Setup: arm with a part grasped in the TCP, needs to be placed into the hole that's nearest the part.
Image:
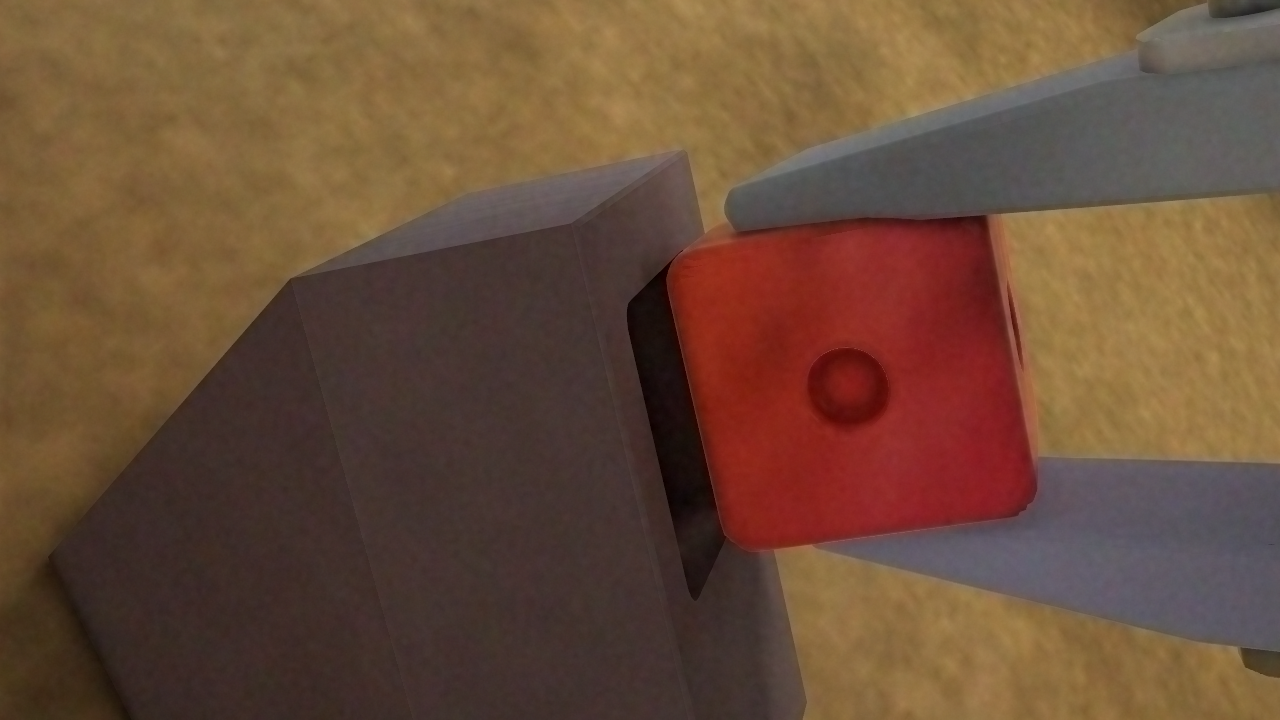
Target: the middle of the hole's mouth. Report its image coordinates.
[689, 415]

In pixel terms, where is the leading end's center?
[720, 375]

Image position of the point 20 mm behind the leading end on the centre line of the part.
[890, 347]

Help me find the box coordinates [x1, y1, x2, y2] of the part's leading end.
[655, 216, 773, 559]

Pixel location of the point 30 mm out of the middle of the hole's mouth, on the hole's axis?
[944, 375]

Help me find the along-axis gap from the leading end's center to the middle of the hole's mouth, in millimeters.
4.7

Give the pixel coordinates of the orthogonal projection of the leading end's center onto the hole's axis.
[728, 409]

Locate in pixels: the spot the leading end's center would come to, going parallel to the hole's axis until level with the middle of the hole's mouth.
[681, 382]

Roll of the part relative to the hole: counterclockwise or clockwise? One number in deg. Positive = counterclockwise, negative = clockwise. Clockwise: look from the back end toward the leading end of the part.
-1

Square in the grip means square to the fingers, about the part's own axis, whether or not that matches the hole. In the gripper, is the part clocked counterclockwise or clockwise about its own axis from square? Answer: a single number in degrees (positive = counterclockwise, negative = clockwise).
-5

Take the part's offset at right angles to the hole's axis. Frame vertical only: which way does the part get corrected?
Toward the bottom

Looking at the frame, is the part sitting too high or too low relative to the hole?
Too high

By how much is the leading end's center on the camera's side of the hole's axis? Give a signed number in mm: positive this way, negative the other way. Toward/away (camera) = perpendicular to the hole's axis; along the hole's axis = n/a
1.3

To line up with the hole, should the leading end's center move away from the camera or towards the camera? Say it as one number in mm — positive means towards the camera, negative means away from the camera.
-1.3

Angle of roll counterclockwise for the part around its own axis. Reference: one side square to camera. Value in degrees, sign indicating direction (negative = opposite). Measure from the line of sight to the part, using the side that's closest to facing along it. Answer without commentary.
12

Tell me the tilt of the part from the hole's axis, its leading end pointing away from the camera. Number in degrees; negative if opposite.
1
